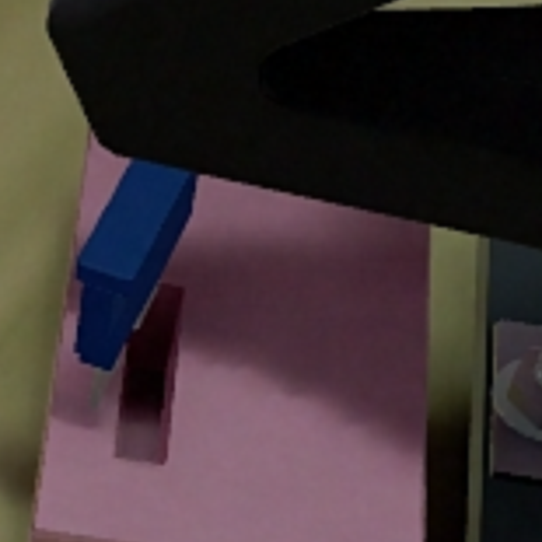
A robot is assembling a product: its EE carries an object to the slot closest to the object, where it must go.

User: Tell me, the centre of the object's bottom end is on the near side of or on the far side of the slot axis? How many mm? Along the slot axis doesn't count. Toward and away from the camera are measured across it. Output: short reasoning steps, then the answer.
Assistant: Leading end at (123, 347), slot at (150, 369)
Gap along the axis ≈ 0.1 mm
Pushed straight in, it lands at (123, 348)
Its miss has a component of 16.1 px to the far side
Scale that way ≈ 9.5 px/mm
Offset = 16.1 / 9.5 = 1.7 mm
So: 1.7 mm to the far side
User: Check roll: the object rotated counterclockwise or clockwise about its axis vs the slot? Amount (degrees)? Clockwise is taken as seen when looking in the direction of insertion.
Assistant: 15 deg clockwise
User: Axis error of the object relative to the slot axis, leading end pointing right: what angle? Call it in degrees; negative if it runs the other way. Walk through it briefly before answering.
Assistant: Leading end at (123, 347)
10 mm back along its center line: (137, 262)
If it were straight, that would be at (140, 262)
The difference has a component of 3.2 px left
At about 13.21 px/mm, that's 3.2 / 13.21 = 0.2 mm
Its tail end leans asin(0.2 / 10) = 1° that way, so its leading end points right
So: 1
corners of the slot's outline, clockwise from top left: (134, 279), (185, 286), (166, 465), (112, 457)
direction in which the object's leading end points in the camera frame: [0.02, 0.61, 0.79]
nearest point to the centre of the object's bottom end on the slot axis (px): (150, 368)
